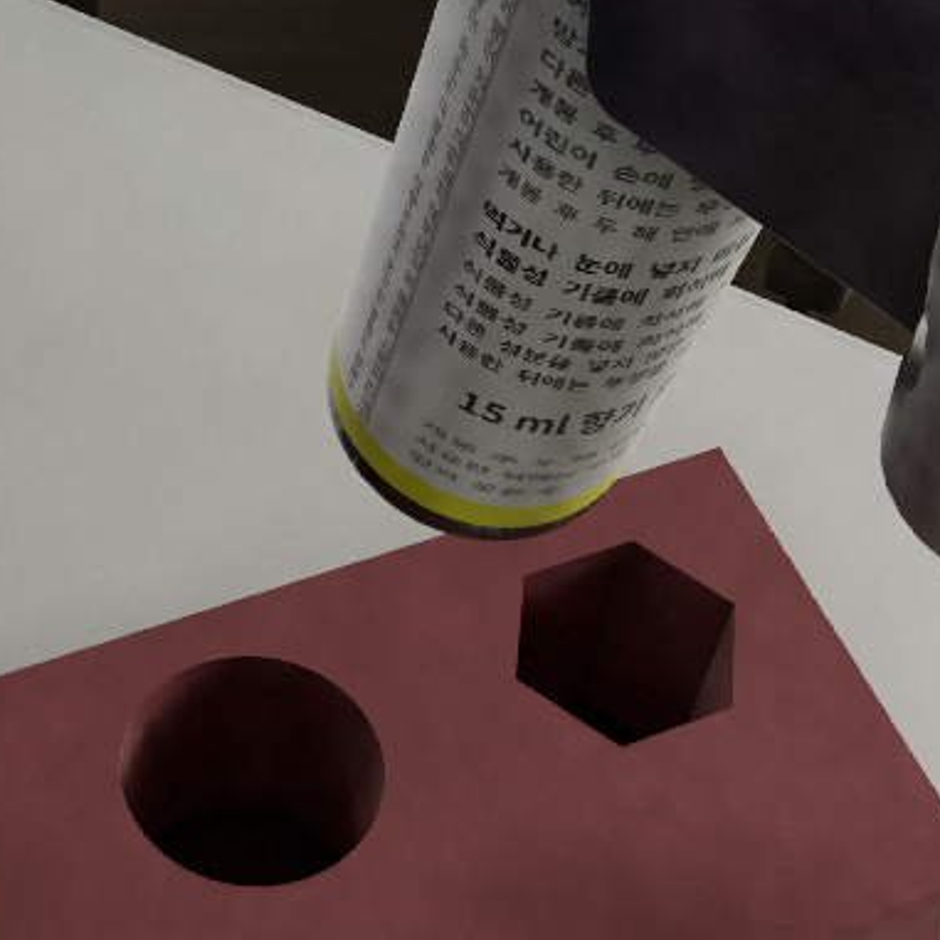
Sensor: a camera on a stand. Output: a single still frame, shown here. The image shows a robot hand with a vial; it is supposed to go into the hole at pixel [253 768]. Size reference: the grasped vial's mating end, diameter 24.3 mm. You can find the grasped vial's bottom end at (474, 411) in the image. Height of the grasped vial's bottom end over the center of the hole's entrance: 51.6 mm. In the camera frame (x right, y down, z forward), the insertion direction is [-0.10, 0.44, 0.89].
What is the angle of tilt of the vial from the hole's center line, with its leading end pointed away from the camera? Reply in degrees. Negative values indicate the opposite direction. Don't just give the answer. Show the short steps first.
Leading end at (474, 411)
30 mm back along its center line: (591, 157)
If it were straight, that would be at (533, 104)
The difference has a component of 38.2 px nearer to the camera
At about 11.27 px/mm, that's 38.2 / 11.27 = 3.4 mm
Its top leans asin(3.4 / 30) = 7° that way, so its leading end points further from the camera
Answer: +7
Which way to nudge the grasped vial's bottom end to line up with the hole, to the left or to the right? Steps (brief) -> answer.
Leading end at (474, 411), hole at (253, 768)
Gap along the axis ≈ 51.6 mm
Pushed straight in, it lands at (406, 760)
Its miss has a component of 150.9 px to the right
Scale that way ≈ 10.33 px/mm
Offset = 150.9 / 10.33 = 14.6 mm
Answer: Left
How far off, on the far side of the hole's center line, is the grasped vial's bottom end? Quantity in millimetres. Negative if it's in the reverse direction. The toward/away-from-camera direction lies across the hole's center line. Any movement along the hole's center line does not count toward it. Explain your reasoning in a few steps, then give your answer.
Leading end at (474, 411), hole at (253, 768)
Gap along the axis ≈ 51.6 mm
Pushed straight in, it lands at (406, 760)
Its miss has a component of 28.7 px further from the camera
Scale that way ≈ 8.85 px/mm
Offset = 28.7 / 8.85 = 3.2 mm
Answer: +3.2
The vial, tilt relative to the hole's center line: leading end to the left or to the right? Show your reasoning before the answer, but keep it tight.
Leading end at (474, 411)
30 mm back along its center line: (591, 157)
If it were straight, that would be at (533, 104)
The difference has a component of 63.3 px to the right
At about 15.58 px/mm, that's 63.3 / 15.58 = 4.1 mm
Its top leans asin(4.1 / 30) = 8° that way, so its leading end points to the left
Answer: Left
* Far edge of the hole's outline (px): (270, 657)
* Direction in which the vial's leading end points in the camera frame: [-0.22, 0.32, 0.92]
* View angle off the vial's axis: 36 degrees
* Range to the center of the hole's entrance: 21.3 cm
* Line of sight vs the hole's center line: 31 degrees
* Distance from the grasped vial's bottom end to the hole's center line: 15.0 mm
